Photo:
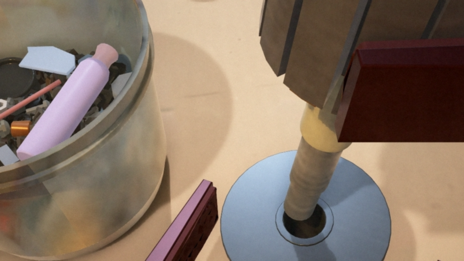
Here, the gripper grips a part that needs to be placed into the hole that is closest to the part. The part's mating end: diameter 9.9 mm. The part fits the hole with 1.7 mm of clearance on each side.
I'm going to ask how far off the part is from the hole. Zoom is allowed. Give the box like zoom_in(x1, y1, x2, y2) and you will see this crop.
zoom_in(230, 150, 330, 250)
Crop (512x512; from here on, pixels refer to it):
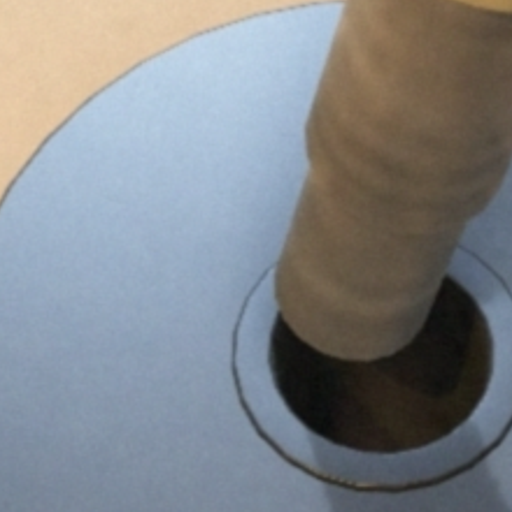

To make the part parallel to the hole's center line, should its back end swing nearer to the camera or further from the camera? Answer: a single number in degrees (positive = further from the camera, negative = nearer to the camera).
0

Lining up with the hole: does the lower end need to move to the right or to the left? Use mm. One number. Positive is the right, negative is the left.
2.0

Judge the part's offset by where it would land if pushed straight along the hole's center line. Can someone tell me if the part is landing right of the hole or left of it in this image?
It's landing left of it.

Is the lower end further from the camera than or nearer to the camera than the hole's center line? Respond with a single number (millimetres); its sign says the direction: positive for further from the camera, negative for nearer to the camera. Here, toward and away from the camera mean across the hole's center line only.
3.1

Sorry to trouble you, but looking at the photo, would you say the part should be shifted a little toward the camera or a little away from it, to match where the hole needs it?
toward

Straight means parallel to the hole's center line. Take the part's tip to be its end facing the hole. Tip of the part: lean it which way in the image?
Right

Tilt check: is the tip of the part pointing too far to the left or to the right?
left
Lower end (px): [348, 297]
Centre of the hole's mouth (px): [381, 352]
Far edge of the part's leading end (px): [347, 229]
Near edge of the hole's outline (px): [383, 451]
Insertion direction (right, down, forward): [0.10, 0.58, 0.81]
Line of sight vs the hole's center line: 28 deg
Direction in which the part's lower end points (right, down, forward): [-0.09, 0.57, 0.82]
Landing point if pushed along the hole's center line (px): [349, 310]
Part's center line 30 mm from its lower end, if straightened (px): [341, 40]
